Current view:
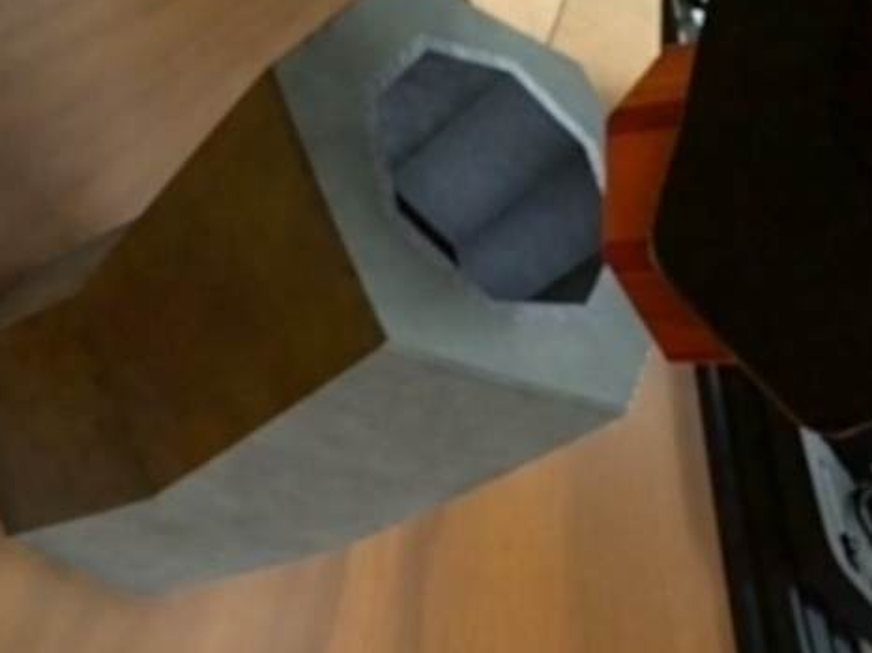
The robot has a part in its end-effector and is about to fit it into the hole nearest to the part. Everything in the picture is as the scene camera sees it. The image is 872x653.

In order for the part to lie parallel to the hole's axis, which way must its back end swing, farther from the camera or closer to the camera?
farther

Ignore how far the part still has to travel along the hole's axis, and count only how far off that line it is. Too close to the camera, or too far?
Too close.

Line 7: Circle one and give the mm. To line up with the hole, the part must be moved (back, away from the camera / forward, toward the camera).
Back, away from the camera, 4.5 mm

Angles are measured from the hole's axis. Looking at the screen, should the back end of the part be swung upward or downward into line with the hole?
upward

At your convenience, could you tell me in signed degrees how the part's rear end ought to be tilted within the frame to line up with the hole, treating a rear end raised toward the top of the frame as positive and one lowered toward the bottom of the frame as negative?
+23°
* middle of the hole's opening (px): [502, 175]
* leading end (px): [699, 209]
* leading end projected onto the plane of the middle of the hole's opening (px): [555, 305]
